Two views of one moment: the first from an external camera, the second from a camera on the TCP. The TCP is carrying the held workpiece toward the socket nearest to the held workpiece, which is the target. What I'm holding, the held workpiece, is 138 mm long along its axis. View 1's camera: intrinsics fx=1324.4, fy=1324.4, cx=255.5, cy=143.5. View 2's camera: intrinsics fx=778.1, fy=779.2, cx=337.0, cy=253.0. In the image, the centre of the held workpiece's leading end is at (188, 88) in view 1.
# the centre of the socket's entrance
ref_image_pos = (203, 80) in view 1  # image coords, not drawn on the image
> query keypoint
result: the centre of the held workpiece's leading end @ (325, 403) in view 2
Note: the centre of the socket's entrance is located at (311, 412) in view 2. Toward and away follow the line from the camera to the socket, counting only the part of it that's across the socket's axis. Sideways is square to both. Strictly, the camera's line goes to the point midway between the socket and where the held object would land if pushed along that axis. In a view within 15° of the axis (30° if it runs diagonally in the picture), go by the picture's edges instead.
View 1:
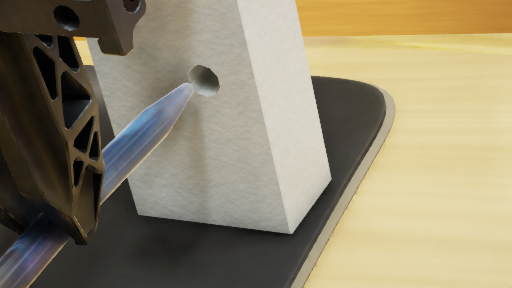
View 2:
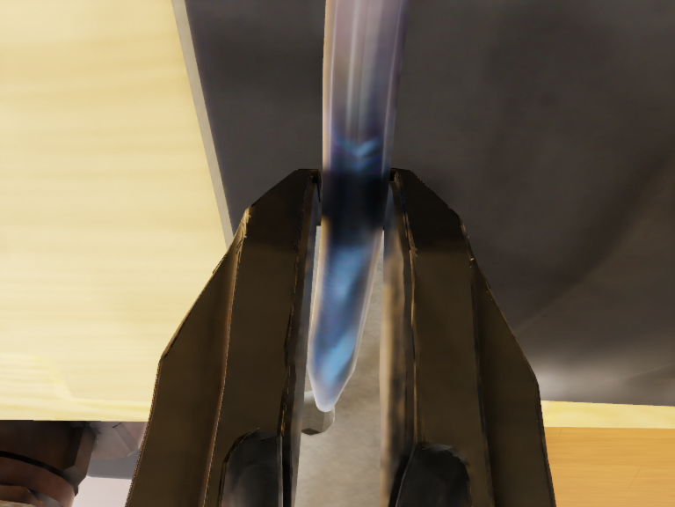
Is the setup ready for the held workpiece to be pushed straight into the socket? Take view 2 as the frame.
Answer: No. Shift the held workpiece 3 mm left. Then guide it straight in.
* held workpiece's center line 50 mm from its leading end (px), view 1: (99, 183)
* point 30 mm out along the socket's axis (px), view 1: (152, 134)
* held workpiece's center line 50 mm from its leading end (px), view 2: (338, 274)
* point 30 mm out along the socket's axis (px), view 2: (317, 346)
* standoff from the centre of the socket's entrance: 4 mm
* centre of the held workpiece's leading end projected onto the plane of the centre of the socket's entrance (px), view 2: (324, 412)
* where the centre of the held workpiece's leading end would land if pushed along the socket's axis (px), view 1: (195, 81)
